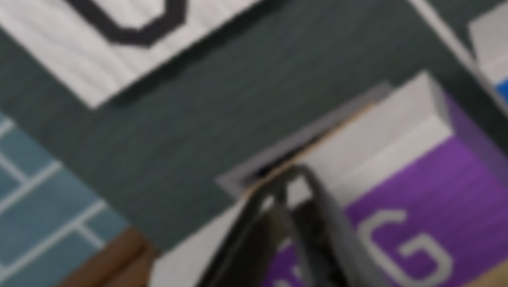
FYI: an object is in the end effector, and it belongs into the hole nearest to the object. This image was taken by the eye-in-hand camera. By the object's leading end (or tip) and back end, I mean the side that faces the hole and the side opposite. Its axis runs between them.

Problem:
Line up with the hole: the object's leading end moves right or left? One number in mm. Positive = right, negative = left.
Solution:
0
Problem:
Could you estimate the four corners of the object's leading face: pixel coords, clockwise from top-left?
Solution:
[247, 187], [374, 97], [420, 144], [292, 230]
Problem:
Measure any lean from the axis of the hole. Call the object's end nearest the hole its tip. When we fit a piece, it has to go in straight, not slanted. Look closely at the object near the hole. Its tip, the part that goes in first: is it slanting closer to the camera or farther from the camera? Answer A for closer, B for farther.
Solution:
B
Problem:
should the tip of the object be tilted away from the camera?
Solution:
no
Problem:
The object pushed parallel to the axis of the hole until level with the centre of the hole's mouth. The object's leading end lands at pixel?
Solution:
[331, 158]
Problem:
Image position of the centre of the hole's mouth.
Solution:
[333, 169]
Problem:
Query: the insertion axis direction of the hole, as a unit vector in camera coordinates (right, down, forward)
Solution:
[0.06, -0.49, 0.87]
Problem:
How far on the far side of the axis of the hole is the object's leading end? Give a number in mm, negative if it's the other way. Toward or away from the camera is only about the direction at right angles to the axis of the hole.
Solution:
-3
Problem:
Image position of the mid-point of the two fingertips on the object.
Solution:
[337, 243]
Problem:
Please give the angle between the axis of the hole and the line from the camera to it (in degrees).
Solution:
43
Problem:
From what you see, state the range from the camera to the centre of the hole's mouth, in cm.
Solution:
21.5 cm
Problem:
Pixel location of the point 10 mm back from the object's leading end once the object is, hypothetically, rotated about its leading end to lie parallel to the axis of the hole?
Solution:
[332, 198]
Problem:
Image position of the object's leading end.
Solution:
[332, 166]
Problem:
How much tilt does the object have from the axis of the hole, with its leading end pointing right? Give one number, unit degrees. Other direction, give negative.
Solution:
-1
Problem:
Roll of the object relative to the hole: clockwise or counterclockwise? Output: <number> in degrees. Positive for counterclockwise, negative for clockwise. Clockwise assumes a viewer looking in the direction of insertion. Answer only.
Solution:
3
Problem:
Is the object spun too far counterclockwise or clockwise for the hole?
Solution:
Counterclockwise
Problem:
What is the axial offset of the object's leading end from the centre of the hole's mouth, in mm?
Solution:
3
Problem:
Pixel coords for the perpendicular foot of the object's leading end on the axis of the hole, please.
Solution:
[333, 177]
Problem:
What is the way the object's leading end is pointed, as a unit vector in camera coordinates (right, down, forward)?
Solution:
[0.06, -0.38, 0.92]
